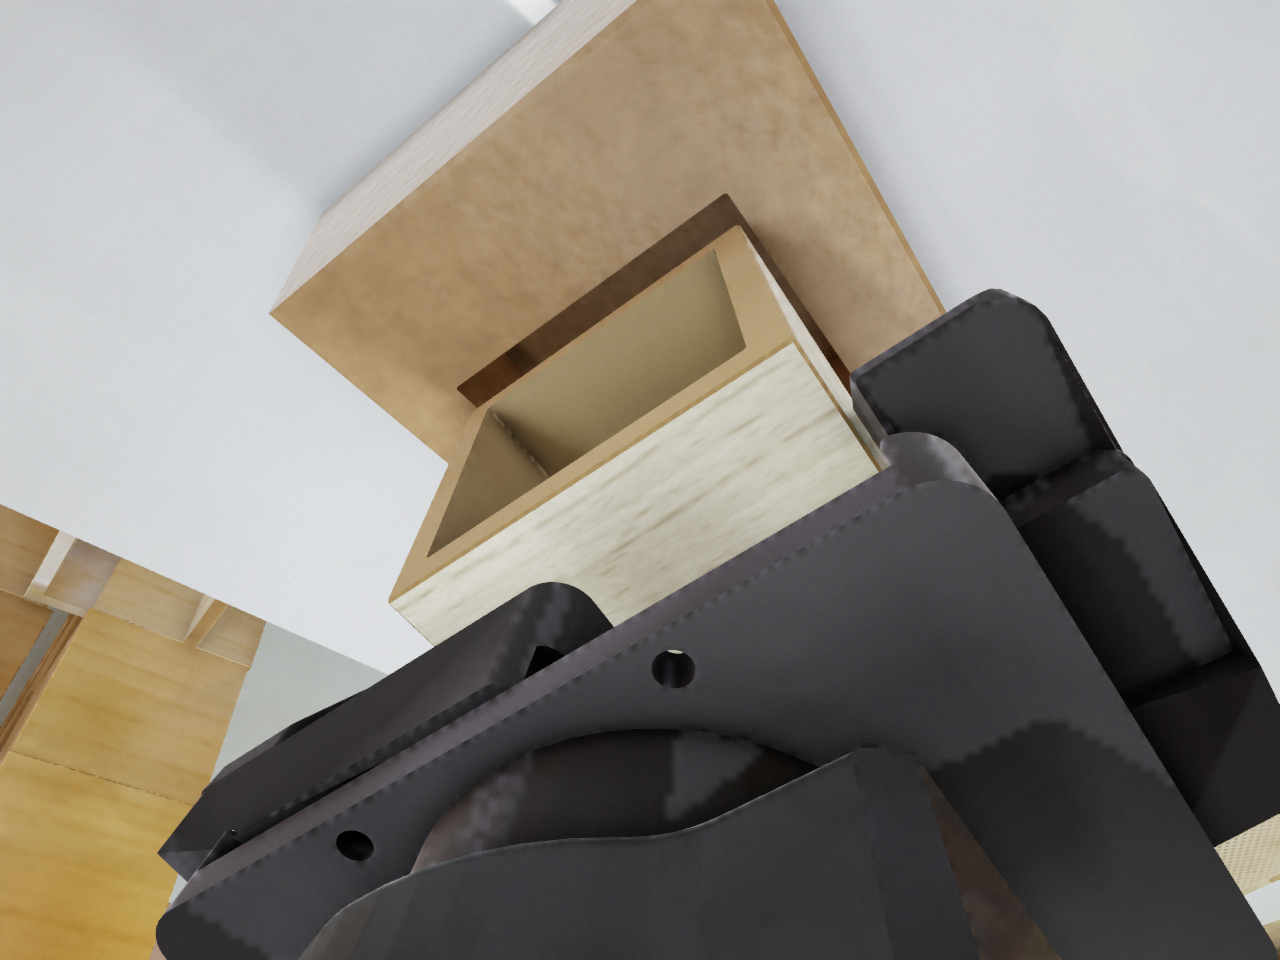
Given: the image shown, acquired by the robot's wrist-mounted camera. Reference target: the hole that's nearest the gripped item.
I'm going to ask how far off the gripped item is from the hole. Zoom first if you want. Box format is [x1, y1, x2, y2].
[280, 150, 960, 830]
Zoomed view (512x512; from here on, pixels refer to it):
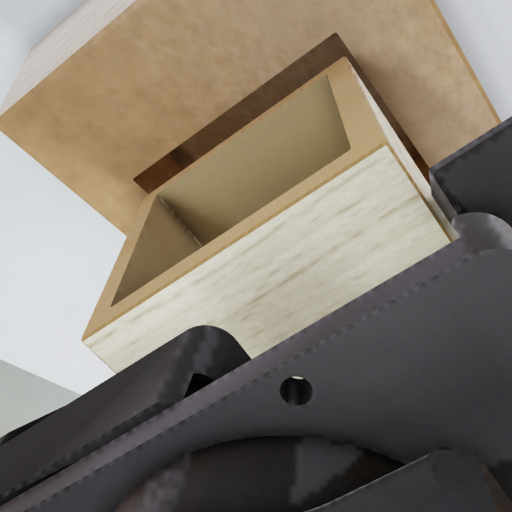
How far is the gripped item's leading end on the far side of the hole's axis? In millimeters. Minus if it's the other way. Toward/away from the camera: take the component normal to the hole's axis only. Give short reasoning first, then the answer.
Leading end at (309, 222), hole at (300, 193)
Gap along the axis ≈ 13.0 mm
Pushed straight in, it lands at (304, 201)
Its miss has a component of 8.6 px farther from the camera
Scale that way ≈ 2.18 px/mm
Offset = 8.6 / 2.18 = 3.9 mm
So: +3.9
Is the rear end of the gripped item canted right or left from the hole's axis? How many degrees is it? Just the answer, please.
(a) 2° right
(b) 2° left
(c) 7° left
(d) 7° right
b
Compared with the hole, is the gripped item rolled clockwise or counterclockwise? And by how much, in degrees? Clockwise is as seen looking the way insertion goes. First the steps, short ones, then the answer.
Across its leading end, its midline runs from (217, 280) to (411, 157)
Matched to the hole, that would run from (218, 281) to (410, 155)
So it's rolled about 1° clockwise
So: clockwise, 1°
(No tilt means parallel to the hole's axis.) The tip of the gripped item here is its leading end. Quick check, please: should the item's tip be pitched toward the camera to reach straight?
Yes
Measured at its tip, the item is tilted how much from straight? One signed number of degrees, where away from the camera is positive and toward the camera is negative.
+12°
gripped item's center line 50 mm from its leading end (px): (317, 297)
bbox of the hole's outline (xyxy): [132, 31, 455, 309]
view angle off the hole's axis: 36°
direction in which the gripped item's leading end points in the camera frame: [0.00, -0.47, 0.88]
